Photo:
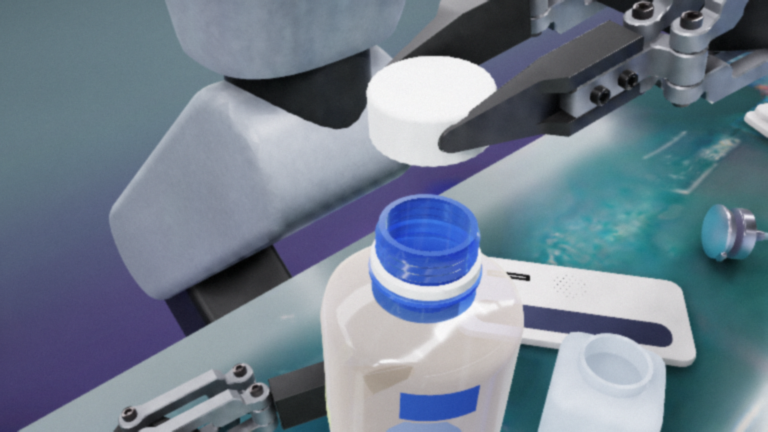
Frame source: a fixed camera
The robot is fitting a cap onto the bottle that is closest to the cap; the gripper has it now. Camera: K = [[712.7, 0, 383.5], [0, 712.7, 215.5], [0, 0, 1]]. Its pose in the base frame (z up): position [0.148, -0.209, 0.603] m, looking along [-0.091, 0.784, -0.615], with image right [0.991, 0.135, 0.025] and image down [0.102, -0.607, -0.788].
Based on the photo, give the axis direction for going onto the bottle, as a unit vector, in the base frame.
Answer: [0.00, 0.00, -1.00]
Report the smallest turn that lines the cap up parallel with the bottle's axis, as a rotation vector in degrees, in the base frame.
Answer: [-3, 4, 0]
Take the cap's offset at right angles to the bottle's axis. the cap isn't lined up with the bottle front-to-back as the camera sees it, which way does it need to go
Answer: forward, toward the camera
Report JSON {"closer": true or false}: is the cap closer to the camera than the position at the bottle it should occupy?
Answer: {"closer": false}
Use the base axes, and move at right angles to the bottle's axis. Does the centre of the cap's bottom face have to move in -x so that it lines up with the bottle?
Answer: no
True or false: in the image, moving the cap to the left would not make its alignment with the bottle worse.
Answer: False
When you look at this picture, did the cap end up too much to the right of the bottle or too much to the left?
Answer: left
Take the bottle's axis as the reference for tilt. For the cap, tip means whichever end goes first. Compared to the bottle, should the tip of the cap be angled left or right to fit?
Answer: Left.
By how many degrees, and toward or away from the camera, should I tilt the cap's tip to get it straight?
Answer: 2 degrees, toward the camera.
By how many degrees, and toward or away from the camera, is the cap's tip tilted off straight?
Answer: 2 degrees, away from the camera.
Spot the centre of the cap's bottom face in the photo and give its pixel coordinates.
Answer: (431, 130)
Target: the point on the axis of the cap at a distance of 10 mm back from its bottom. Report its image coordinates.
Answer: (431, 100)
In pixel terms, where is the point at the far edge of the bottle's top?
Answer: (430, 193)
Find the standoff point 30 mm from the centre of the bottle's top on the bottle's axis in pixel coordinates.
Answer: (435, 138)
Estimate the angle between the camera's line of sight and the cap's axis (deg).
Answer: 57
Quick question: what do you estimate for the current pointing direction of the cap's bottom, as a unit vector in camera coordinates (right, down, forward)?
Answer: [0.05, 0.76, 0.64]
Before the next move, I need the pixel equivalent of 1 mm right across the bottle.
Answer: 3.3
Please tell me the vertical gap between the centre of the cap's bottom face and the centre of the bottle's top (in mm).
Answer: 24.4
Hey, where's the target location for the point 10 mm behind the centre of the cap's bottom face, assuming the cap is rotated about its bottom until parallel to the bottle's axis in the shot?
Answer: (433, 100)
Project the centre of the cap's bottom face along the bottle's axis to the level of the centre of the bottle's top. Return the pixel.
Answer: (426, 196)
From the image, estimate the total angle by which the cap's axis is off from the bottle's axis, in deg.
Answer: 5
